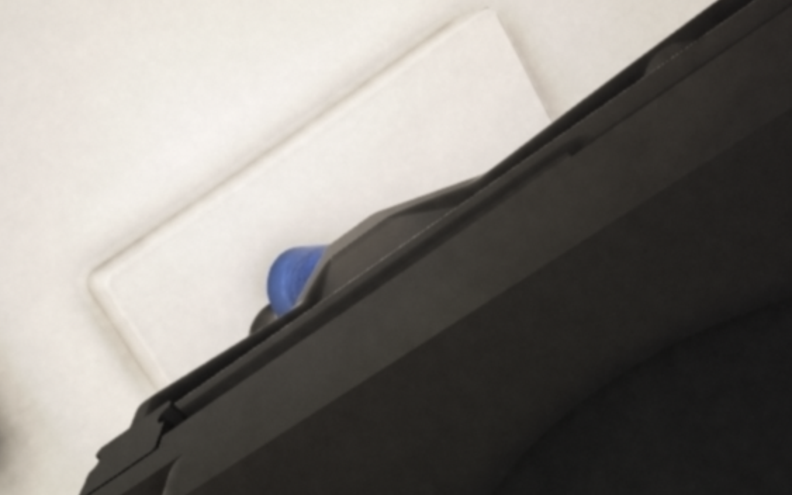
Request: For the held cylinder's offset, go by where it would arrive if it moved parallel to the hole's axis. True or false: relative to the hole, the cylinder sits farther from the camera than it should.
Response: True

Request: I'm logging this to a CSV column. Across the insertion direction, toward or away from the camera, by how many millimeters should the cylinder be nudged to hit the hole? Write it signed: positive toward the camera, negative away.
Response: 1

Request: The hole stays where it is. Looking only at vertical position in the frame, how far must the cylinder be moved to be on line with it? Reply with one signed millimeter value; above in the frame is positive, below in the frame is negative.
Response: -11 mm
